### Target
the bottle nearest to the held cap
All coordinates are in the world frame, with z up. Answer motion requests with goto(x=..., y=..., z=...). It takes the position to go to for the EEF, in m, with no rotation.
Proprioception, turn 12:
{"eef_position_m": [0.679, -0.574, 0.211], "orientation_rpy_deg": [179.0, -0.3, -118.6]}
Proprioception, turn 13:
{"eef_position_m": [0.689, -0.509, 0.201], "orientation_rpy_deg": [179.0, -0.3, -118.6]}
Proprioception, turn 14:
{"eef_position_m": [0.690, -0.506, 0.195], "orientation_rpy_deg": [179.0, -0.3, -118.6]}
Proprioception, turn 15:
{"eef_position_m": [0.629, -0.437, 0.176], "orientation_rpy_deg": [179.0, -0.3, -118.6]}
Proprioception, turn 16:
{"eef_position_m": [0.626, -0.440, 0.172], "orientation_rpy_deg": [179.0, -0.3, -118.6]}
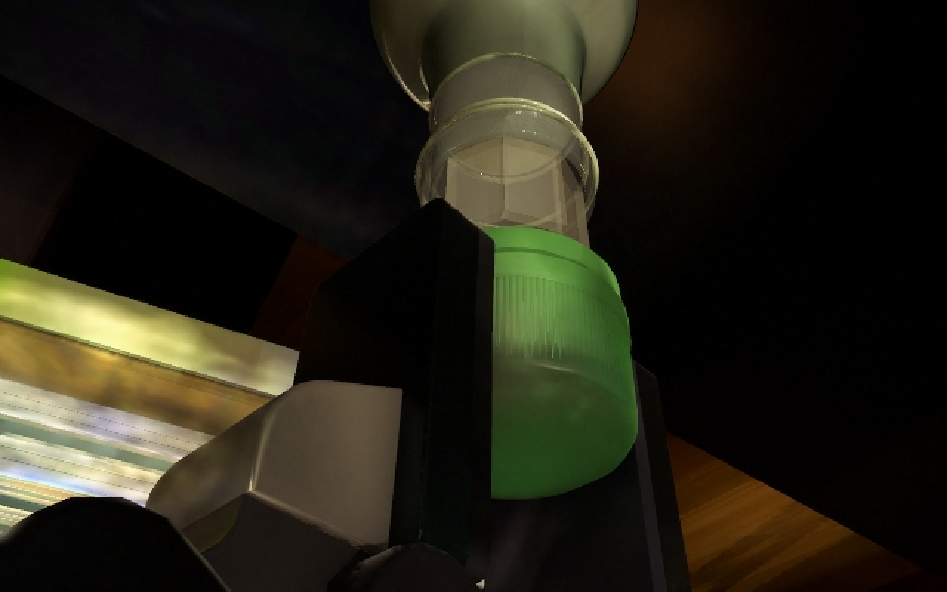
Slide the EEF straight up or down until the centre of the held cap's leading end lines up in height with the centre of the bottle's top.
goto(x=0.626, y=-0.440, z=0.164)

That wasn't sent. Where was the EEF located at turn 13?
[0.689, -0.509, 0.201]
